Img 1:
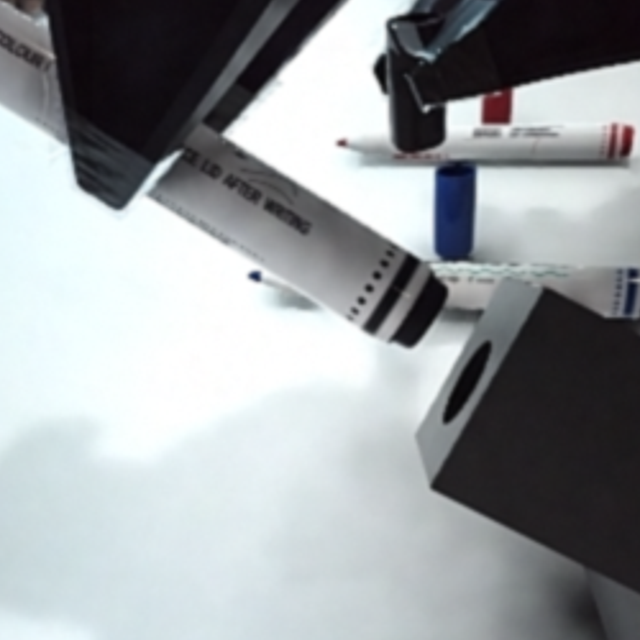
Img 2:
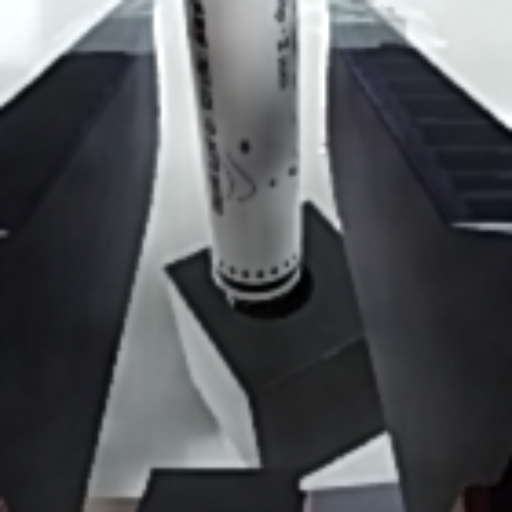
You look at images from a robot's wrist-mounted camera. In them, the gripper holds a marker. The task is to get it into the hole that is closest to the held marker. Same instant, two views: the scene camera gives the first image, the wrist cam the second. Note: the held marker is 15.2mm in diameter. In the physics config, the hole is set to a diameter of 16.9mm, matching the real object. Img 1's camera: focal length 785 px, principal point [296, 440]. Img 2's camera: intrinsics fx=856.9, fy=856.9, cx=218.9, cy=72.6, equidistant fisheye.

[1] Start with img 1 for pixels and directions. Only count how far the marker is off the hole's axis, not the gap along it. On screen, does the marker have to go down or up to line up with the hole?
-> Down
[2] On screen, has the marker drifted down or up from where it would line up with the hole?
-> Up
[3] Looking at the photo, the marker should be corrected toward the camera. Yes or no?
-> No
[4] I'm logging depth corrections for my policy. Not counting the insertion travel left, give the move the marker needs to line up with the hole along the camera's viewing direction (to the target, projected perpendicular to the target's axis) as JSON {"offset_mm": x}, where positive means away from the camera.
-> {"offset_mm": 5.9}
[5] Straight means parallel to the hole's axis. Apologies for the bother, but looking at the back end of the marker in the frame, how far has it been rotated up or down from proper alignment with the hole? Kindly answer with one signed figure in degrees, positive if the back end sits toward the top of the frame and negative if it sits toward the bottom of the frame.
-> +5°
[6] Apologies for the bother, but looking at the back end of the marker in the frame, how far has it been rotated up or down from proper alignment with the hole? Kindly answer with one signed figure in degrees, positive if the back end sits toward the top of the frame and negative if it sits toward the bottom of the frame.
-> +5°
